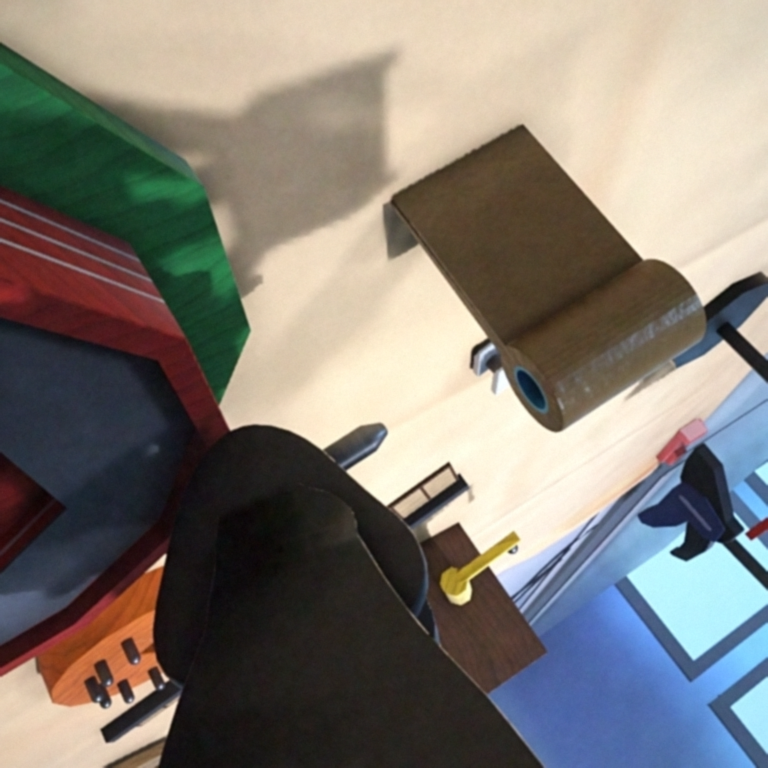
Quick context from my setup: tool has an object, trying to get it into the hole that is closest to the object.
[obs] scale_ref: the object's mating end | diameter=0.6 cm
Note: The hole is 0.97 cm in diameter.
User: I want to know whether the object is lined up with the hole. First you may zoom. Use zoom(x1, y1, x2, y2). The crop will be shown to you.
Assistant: zoom(270, 170, 610, 510)
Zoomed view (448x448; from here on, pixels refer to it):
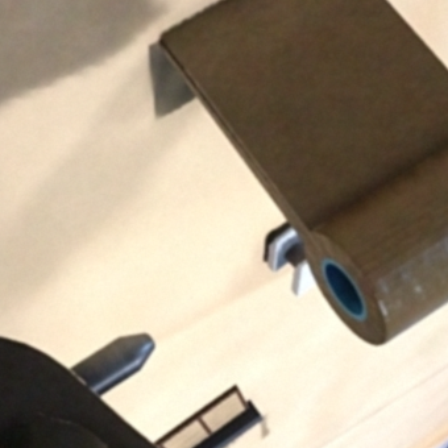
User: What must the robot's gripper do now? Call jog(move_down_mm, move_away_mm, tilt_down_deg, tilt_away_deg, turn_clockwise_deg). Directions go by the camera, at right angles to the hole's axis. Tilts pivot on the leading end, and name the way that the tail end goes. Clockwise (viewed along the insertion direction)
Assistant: jog(9.2, 5.7, -1, 1, 0)
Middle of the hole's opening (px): (343,289)
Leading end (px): (151,339)
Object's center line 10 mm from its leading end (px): (95,375)
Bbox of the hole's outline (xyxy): [325, 263, 363, 315]
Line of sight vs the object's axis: 80°
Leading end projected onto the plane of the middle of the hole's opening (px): (322,233)
